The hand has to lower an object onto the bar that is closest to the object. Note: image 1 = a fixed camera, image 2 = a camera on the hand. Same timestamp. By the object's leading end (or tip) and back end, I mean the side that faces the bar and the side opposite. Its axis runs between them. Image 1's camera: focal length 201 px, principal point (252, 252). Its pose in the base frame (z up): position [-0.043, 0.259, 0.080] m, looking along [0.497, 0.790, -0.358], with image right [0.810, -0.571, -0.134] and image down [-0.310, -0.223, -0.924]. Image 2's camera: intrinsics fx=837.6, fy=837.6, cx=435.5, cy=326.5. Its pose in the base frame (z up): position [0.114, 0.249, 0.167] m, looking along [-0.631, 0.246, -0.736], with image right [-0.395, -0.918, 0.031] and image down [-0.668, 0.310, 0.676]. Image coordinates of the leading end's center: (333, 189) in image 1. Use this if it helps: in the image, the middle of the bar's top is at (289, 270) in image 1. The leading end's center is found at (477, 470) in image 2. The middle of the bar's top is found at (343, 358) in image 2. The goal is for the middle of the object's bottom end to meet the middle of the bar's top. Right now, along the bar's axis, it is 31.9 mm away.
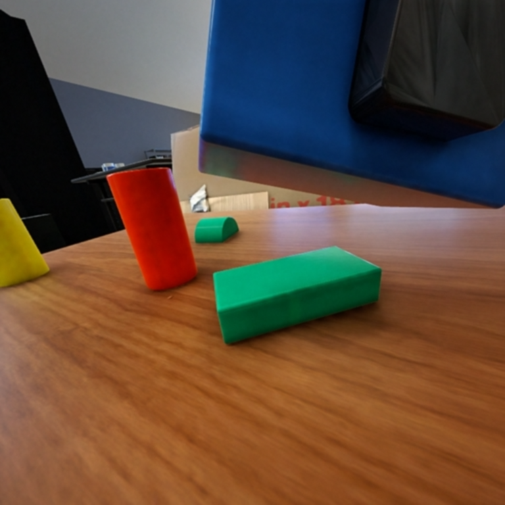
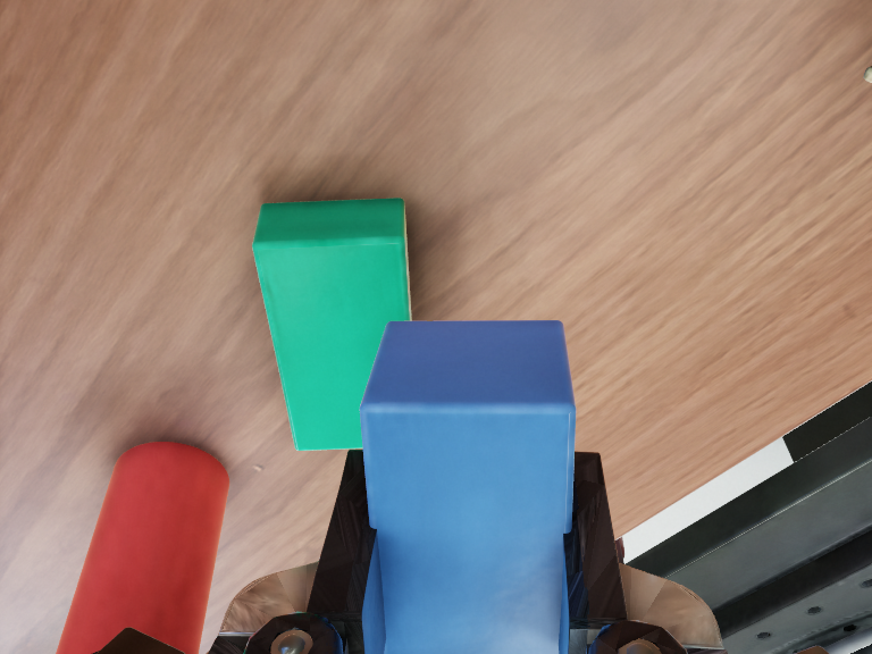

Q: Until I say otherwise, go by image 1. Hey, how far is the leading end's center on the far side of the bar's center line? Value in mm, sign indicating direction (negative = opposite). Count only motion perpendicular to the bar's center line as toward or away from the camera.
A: -22

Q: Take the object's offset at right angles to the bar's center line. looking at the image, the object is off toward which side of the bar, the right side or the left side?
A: the right side

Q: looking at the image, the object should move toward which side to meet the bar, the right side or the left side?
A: the left side

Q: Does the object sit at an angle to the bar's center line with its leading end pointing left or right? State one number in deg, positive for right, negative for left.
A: -13

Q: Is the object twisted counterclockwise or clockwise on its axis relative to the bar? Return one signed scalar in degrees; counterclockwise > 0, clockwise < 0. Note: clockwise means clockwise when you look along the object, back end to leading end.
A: 1

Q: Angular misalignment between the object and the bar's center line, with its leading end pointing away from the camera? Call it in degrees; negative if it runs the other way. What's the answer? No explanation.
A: -13

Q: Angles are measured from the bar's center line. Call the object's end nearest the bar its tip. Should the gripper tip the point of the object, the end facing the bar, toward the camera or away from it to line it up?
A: Away from it

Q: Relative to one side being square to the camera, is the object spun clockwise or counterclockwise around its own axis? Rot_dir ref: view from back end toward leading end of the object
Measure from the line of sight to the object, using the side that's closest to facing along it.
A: Counterclockwise
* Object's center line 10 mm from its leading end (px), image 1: (343, 141)
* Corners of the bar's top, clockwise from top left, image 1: (211, 272), (335, 244), (384, 268), (216, 311)
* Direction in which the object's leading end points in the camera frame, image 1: [-0.14, 0.97, 0.20]
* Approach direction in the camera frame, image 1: [0.13, 0.92, 0.36]
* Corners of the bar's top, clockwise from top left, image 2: (247, 244), (405, 238), (418, 448), (294, 453)
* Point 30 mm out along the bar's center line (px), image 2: (335, 474)
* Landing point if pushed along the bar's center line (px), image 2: (466, 346)
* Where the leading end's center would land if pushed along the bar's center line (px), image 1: (332, 305)
